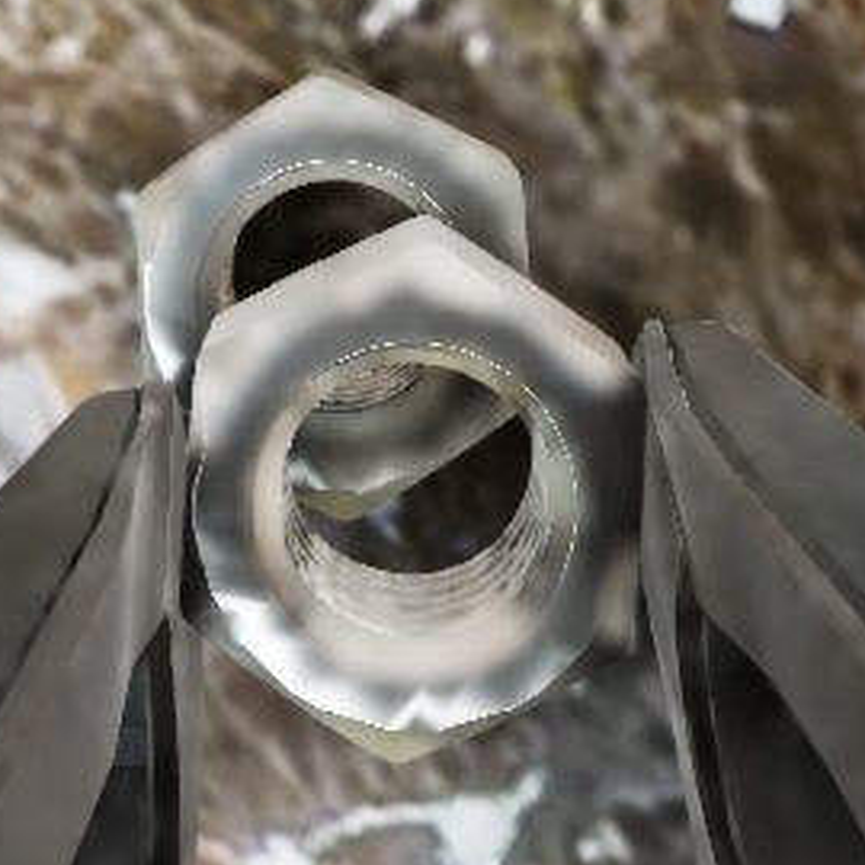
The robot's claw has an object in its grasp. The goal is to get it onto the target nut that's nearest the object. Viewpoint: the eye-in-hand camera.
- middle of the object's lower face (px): [408, 444]
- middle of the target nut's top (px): [334, 300]
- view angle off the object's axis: 15°

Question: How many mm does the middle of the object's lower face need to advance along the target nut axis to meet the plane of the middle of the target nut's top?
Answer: Can't tell exactly when looking along the axis: roughly 0 to 9 mm. A side view would help.
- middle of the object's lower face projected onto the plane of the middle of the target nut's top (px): [408, 429]

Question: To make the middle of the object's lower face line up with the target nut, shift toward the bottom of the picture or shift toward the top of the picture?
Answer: up

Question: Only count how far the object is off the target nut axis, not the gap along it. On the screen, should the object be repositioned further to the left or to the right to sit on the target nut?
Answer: It should be repositioned further to the left.

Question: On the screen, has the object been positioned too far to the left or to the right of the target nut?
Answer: It has been positioned too far to the right.
